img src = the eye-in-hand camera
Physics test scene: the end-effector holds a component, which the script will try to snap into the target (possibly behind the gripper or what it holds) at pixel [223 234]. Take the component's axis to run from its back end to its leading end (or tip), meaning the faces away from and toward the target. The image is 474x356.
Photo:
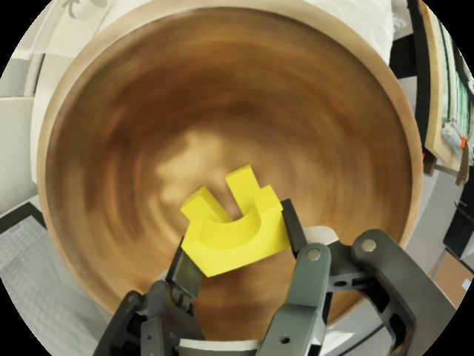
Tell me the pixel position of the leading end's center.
(238, 220)

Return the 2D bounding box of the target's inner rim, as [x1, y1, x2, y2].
[90, 57, 367, 315]

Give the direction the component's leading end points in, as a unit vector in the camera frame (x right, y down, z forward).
[-0.03, -0.31, 0.95]

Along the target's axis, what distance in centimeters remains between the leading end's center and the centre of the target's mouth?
0.7 cm

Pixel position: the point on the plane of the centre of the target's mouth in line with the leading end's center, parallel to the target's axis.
(237, 215)

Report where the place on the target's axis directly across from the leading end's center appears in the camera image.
(223, 239)

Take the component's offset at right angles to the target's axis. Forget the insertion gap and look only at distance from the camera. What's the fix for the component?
Move it away from the camera.

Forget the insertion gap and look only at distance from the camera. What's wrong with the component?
Too close to the camera.

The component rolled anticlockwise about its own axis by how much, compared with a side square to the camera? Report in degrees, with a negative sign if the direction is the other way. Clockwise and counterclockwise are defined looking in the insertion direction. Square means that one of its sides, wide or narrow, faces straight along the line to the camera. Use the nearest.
+23

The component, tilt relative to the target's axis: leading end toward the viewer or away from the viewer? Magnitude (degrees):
Toward, 1 deg
